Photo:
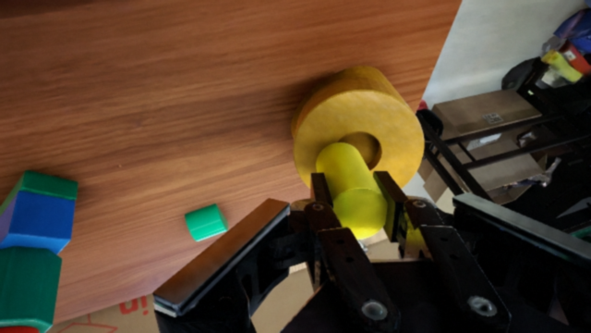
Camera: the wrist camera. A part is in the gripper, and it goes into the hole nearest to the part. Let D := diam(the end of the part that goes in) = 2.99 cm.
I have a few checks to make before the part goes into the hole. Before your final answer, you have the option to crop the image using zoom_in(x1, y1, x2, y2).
zoom_in(250, 110, 420, 280)
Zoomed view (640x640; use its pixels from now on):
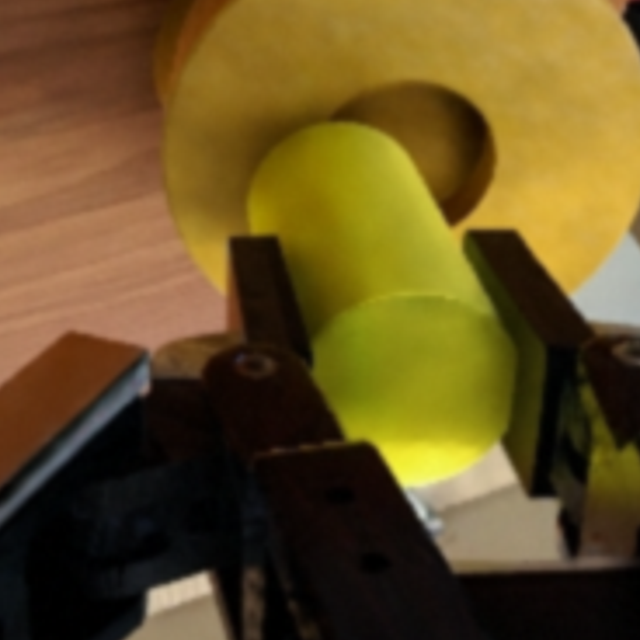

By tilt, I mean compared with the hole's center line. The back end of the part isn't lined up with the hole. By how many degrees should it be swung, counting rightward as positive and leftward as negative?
-6°

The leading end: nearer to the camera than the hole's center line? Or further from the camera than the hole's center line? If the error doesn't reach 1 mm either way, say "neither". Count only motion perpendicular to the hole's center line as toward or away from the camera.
Further

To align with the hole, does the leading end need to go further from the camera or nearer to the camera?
Nearer

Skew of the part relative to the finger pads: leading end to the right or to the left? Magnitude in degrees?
0°

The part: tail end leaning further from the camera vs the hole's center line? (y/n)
No

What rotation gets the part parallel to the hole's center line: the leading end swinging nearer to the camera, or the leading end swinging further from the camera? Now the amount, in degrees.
3° nearer

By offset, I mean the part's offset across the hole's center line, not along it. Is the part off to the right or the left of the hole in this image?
The left

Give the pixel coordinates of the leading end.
(333, 201)

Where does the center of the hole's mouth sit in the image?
(403, 164)

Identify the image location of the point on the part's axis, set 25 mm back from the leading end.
(357, 270)

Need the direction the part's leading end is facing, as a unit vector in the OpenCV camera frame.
[-0.02, -0.43, 0.90]

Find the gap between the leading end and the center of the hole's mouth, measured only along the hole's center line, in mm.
1.6

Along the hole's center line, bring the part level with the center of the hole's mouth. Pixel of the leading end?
(333, 196)
